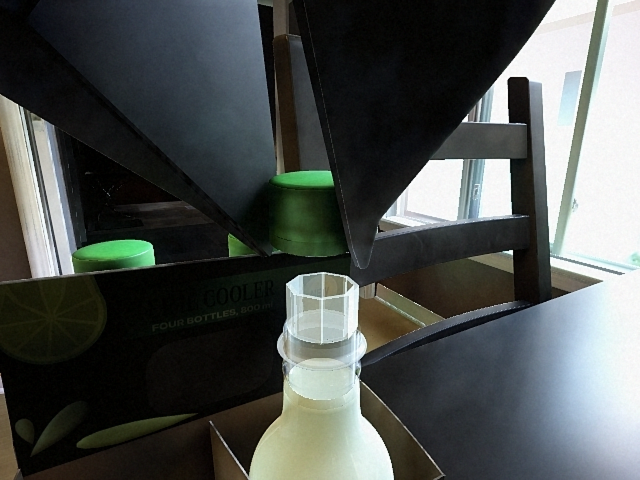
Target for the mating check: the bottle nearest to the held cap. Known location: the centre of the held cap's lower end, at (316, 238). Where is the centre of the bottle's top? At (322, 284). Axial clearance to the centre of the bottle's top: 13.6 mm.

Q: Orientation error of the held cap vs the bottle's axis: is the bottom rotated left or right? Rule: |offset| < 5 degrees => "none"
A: none
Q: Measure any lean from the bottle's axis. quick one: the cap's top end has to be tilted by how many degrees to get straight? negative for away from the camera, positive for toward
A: -5.2°
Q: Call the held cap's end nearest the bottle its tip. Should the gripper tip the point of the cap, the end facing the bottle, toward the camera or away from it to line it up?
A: Toward the camera
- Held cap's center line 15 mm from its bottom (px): (316, 184)
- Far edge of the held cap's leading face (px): (317, 224)
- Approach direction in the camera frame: [0.00, 0.96, 0.26]
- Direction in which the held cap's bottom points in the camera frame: [0.00, 0.94, 0.35]
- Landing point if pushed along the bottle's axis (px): (316, 285)
